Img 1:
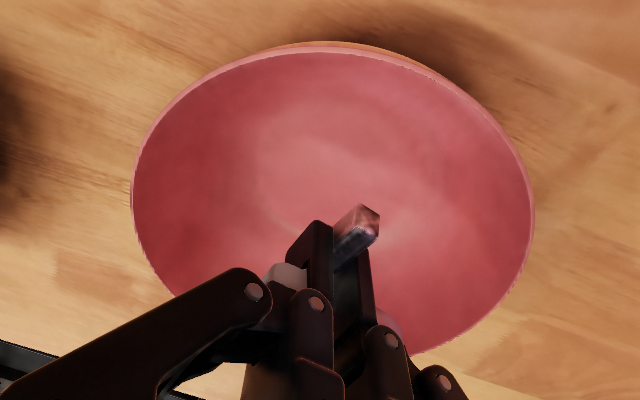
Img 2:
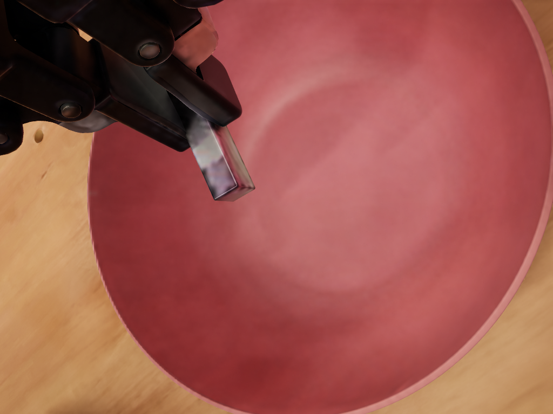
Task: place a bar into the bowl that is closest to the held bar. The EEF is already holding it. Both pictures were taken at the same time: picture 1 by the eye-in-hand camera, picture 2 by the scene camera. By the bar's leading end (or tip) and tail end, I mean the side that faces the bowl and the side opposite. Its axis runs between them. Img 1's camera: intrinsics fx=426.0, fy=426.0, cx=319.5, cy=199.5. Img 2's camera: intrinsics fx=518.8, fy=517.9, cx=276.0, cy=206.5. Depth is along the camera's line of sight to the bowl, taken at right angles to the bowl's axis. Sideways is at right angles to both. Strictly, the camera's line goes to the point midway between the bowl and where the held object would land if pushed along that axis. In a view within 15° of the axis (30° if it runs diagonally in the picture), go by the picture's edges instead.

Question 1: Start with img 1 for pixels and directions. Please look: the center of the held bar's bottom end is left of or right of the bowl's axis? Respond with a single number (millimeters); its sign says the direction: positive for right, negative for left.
0.2
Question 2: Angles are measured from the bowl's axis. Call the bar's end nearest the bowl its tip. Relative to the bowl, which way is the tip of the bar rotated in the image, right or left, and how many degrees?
Right, 3 degrees
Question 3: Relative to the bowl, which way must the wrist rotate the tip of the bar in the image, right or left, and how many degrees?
Left, 3 degrees
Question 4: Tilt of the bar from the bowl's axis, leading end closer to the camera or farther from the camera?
Closer
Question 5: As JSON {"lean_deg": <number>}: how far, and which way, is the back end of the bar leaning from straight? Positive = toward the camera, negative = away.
{"lean_deg": -8}
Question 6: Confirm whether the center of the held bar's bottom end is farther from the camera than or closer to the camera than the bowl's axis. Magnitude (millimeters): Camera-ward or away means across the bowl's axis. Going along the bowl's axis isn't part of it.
15.3 mm closer
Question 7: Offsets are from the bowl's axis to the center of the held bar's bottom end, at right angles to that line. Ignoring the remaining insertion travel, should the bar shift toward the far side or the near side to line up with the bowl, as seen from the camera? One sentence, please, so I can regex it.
It should shift toward the far side.
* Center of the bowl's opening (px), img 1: [323, 248]
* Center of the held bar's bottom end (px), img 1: [323, 248]
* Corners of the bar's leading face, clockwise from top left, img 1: [277, 275], [359, 201], [380, 214], [295, 285]
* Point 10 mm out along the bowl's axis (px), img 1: [321, 264]
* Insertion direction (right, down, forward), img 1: [0.10, -0.57, 0.81]
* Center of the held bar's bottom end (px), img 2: [208, 116]
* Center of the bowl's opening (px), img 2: [267, 153]
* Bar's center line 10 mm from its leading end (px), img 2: [190, 110]
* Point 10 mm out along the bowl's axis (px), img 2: [252, 146]
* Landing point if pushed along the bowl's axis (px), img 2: [237, 130]
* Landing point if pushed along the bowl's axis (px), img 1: [327, 220]
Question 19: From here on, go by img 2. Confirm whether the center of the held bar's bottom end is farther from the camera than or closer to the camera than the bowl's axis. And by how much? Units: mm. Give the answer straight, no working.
15.1 mm farther
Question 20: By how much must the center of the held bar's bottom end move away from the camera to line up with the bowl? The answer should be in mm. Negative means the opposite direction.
-15.1
